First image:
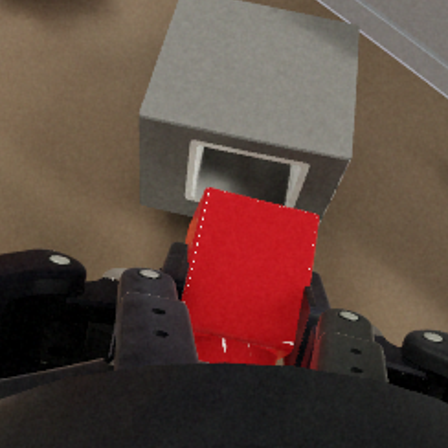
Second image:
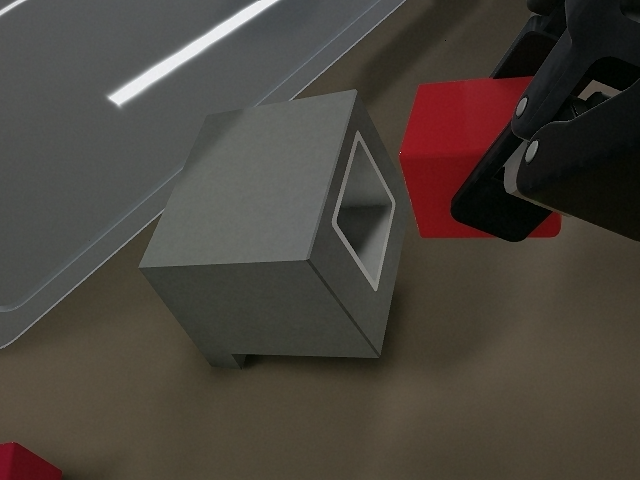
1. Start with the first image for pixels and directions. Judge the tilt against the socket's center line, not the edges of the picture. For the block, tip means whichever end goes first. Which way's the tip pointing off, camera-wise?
Toward the camera.

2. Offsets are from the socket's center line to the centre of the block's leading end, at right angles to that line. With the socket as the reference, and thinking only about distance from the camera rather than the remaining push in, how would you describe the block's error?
Closer to the camera than the target

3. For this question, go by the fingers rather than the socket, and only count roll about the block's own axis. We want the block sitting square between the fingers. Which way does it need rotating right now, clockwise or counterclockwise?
It needs rotating counterclockwise, by 5.2°.

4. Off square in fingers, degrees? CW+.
+5.2°

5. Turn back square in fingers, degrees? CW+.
-5.2°

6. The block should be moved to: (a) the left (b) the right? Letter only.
a

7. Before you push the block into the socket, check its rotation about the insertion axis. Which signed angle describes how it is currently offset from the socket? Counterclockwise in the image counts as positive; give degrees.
-6.5°

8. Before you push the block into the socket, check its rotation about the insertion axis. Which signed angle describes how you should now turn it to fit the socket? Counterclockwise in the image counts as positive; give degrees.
+6.5°

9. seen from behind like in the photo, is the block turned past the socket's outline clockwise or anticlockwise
clockwise
